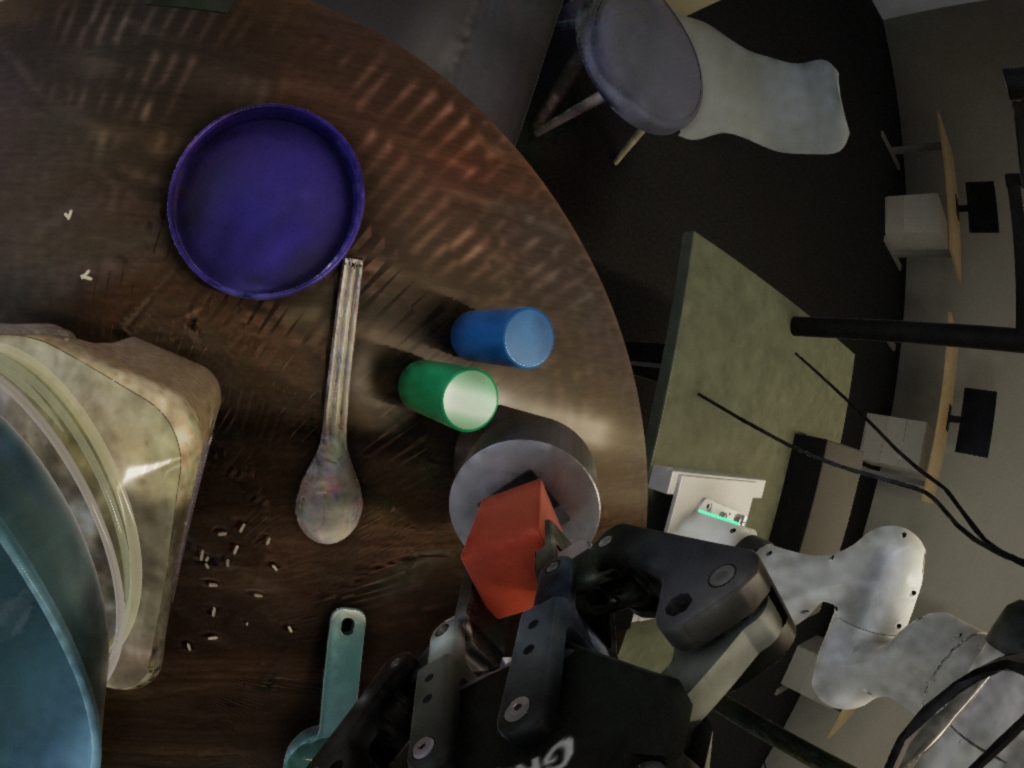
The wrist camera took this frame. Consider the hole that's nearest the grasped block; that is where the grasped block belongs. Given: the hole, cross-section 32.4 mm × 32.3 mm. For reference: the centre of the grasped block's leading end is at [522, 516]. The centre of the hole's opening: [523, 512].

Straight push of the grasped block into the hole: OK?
Not yet. Swing the grasped block's back end 6° to the far side, pivoting on its leading end. Turn it 15° counterclockwise, as seen from its back end. Then guide it straight in.
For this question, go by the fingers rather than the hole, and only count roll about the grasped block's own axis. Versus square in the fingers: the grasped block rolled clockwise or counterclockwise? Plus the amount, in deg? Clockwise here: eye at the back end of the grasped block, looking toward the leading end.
Clockwise, 14°
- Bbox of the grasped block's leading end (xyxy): [481, 477, 563, 552]
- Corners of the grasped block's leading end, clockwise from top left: [481, 498], [540, 477], [563, 532], [505, 552]
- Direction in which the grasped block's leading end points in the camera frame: [0.07, -0.11, 0.99]
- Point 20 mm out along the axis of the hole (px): [519, 532]
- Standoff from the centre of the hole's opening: 4 mm
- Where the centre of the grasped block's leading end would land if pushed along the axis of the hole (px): [523, 512]
